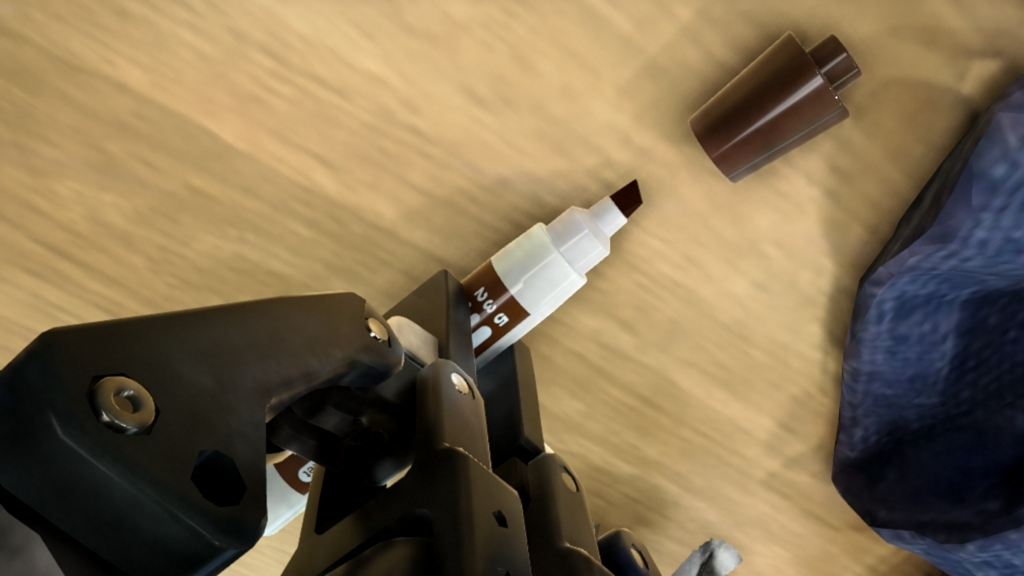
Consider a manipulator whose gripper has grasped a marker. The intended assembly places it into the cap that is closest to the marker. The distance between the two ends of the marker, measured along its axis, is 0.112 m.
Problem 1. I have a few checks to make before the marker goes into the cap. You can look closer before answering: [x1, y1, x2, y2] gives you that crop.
[460, 40, 780, 360]
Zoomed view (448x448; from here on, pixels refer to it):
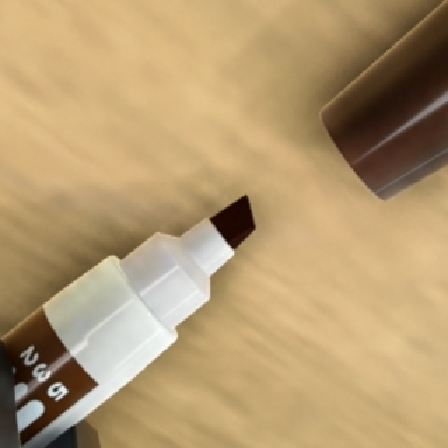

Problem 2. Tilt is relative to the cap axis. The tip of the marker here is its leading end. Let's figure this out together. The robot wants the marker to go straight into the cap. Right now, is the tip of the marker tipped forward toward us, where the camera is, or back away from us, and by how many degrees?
Back away from us, 14 degrees.

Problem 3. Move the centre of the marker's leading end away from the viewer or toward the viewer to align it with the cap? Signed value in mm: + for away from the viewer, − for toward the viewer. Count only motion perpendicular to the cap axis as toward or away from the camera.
-2.0

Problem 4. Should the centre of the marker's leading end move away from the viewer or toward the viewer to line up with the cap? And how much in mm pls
2.0 mm toward

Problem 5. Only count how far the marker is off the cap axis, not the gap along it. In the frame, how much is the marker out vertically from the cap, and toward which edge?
2.6 mm, toward the top edge

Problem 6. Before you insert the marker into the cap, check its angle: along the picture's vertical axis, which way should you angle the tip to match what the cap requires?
Down

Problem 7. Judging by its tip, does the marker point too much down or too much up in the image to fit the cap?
up

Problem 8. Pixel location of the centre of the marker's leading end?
(254, 204)

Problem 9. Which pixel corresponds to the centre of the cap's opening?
(352, 156)

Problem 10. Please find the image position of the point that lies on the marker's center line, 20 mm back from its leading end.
(146, 290)

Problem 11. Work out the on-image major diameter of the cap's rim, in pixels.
101

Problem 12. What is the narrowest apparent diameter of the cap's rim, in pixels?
15

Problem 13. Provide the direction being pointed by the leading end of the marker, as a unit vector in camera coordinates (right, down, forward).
[0.77, -0.61, -0.19]

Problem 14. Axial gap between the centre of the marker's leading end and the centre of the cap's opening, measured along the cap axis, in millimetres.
15.2 mm

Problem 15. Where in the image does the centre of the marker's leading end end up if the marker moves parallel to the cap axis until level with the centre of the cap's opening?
(343, 139)

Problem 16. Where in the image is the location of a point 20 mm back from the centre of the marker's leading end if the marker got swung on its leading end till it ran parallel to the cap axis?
(148, 281)
